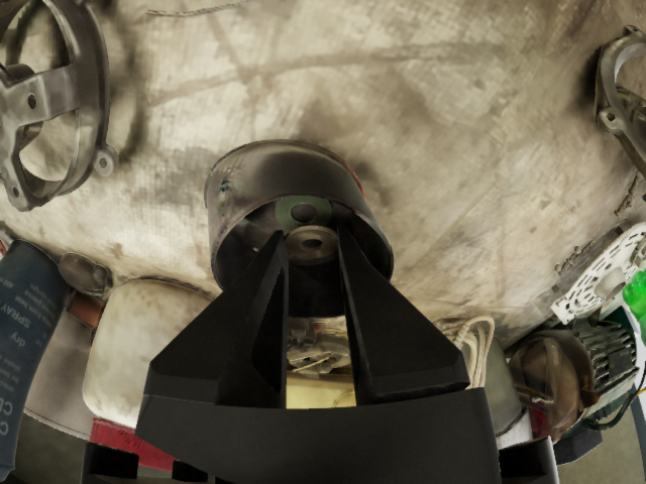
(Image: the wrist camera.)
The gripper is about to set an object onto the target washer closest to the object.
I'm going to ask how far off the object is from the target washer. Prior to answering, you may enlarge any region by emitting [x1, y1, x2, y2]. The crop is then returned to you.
[250, 170, 400, 320]
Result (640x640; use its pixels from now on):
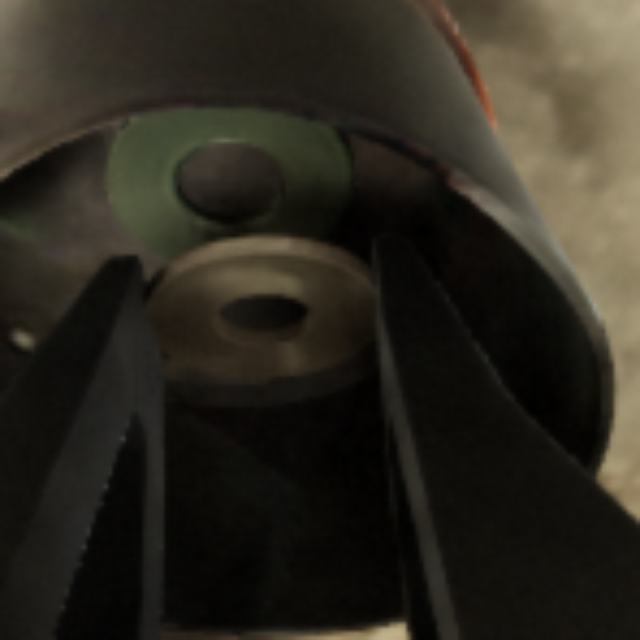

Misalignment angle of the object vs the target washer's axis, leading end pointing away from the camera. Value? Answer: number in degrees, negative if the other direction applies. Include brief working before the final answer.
If it were straight, the object would be seen about 47° from end-on
It's seen about 58° from end-on
Its rear end leans 58 - 47 = 11° away from the camera, so its leading end points towards the camera
=> -11

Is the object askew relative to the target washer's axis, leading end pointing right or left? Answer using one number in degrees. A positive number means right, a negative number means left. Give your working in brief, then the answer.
Leading end at [263, 304]
10 mm back along its center line: [266, 394]
If it were straight, that would be at [265, 383]
The difference has a component of 1.4 px right
At about 10.79 px/mm, that's 1.4 / 10.79 = 0.1 mm
Its rear end leans asin(0.1 / 10) = 1° that way, so its leading end points left
=> -1

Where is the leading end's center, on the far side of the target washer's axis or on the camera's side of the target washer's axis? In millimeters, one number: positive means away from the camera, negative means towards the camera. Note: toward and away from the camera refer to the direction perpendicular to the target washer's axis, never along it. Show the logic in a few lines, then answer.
Leading end at [263, 304], target washer at [231, 184]
Gap along the axis ≈ 14.9 mm
Pushed straight on, it lands at [262, 202]
Its miss has a component of 17.4 px away from the camera
Scale that way ≈ 7.11 px/mm
Offset = 17.4 / 7.11 = 2.4 mm
=> 2.4
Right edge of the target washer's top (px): [358, 184]
